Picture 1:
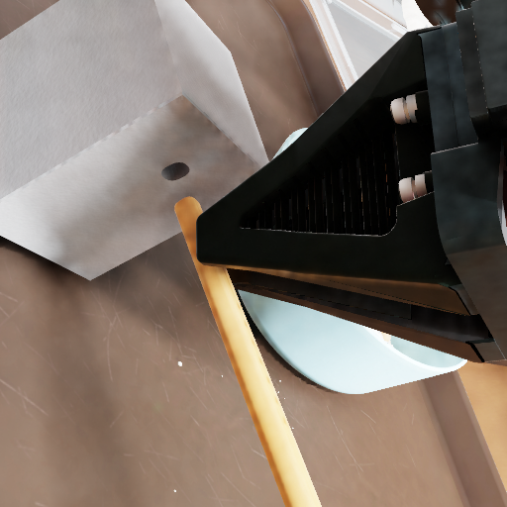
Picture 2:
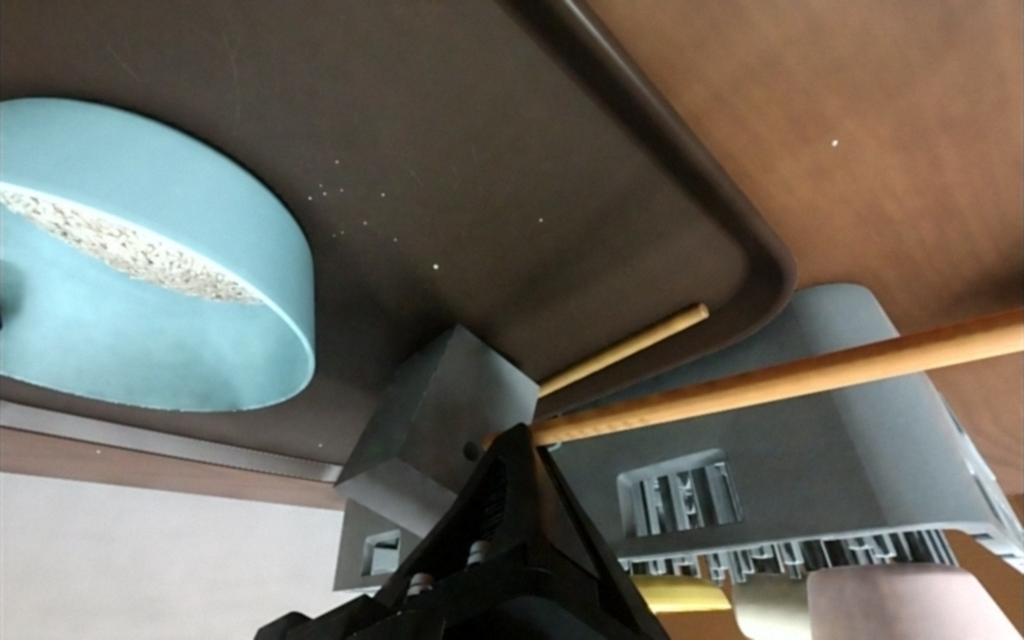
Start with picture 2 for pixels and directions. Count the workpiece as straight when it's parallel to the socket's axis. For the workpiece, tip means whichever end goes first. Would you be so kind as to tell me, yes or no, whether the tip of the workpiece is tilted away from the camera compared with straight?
Yes

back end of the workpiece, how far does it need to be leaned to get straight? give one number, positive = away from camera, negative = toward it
+2°

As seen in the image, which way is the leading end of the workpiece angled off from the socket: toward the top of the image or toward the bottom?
top

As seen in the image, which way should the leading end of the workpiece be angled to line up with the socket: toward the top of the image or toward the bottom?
bottom

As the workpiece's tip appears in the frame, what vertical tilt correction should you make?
Tip tilted down
